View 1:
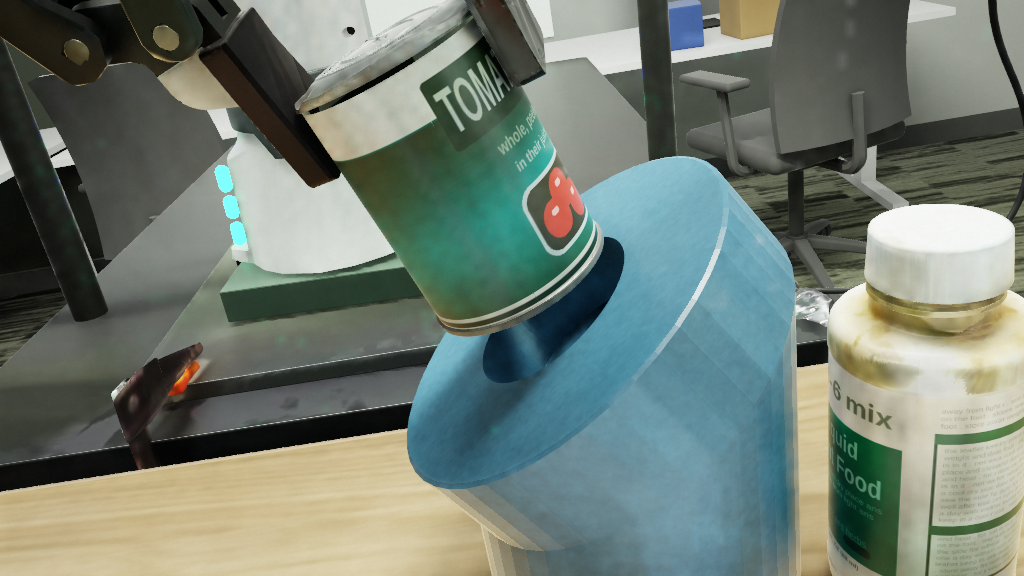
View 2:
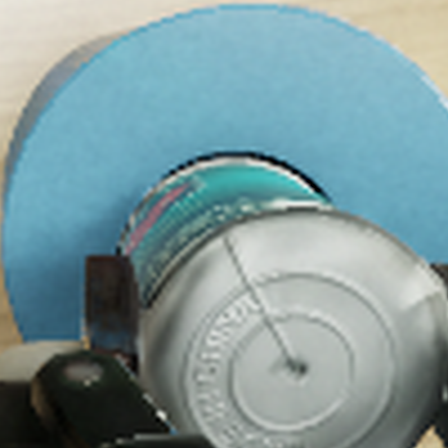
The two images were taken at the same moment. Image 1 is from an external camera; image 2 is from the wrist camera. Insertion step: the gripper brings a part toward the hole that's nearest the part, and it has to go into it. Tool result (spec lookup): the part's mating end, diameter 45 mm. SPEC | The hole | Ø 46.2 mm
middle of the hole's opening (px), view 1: (550, 307)
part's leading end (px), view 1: (519, 276)
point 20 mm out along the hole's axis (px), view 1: (494, 254)
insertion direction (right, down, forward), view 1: [0.68, 0.64, 0.36]
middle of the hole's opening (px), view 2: (233, 261)
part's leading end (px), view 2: (227, 271)
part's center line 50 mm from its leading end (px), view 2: (275, 343)
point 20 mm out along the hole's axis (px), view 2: (222, 286)
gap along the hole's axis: 11.2 mm
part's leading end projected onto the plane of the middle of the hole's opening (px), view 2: (233, 257)
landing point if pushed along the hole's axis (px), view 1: (550, 305)
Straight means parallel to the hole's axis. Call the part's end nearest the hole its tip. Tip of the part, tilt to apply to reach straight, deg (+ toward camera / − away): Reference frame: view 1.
4.4°
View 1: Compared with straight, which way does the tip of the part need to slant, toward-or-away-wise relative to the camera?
Toward the camera
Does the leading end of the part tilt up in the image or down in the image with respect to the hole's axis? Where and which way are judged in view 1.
down
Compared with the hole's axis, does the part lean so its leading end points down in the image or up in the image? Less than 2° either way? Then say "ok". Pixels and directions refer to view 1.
down
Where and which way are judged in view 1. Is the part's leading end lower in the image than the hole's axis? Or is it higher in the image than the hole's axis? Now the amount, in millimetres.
higher, 0.3 mm
